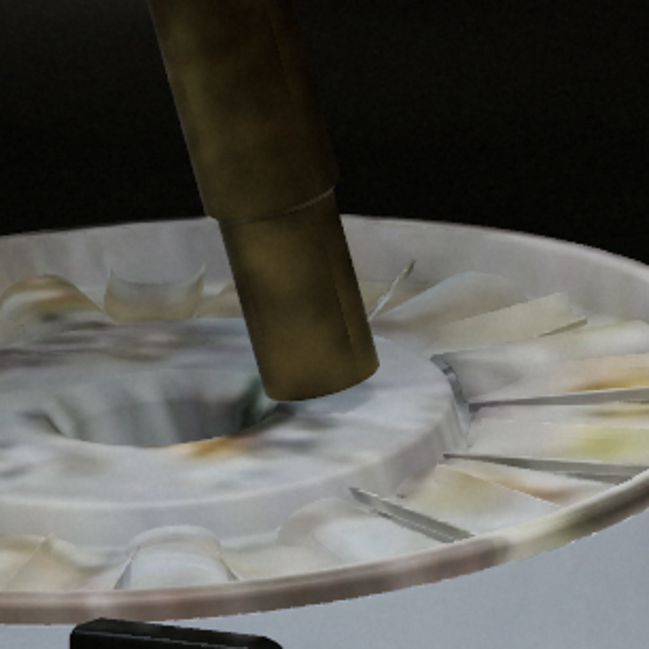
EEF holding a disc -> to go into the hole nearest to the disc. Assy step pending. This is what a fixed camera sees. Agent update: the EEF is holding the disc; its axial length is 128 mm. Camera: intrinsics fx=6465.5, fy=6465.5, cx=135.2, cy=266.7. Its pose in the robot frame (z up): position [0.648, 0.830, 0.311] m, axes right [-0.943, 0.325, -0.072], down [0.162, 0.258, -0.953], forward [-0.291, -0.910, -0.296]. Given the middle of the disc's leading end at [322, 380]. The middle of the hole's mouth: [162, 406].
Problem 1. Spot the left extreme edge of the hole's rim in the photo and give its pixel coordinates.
[48, 414]

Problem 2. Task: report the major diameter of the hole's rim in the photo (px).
227 px

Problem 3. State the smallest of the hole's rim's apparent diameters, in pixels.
72 px

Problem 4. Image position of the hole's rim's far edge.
[161, 371]

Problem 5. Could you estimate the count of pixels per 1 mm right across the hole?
9.0

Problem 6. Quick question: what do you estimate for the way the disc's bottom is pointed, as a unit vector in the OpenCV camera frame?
[0.26, 0.93, 0.25]

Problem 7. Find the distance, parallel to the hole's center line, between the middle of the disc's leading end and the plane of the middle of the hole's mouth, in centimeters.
0.22 cm

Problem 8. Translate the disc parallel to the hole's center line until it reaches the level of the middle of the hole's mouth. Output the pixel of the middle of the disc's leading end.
[324, 399]

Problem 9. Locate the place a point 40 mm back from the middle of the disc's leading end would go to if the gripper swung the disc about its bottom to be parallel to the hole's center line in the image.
[299, 31]

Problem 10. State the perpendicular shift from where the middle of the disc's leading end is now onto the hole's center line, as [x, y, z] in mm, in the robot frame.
[16.4, -7.1, 0.0]

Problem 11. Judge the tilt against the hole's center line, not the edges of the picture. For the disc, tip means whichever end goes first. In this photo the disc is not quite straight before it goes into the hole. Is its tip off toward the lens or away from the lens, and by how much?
Toward the lens, 2°

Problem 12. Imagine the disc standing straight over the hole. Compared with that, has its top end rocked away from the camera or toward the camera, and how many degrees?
Away from the camera, 2 degrees.

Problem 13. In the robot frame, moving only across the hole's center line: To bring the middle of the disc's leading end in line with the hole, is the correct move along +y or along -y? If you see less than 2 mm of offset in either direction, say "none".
-y

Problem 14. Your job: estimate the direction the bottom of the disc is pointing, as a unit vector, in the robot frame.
[-0.17, 0.09, -0.98]

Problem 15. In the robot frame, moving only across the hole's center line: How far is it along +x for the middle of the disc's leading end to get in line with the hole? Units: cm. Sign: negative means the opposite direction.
1.64

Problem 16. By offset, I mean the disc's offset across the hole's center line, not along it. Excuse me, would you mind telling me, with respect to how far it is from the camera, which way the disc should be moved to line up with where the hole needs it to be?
Farther from the camera

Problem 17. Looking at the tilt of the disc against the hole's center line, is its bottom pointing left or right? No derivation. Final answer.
right

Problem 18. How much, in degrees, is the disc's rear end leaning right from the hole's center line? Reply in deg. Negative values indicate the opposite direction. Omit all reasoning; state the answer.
-11
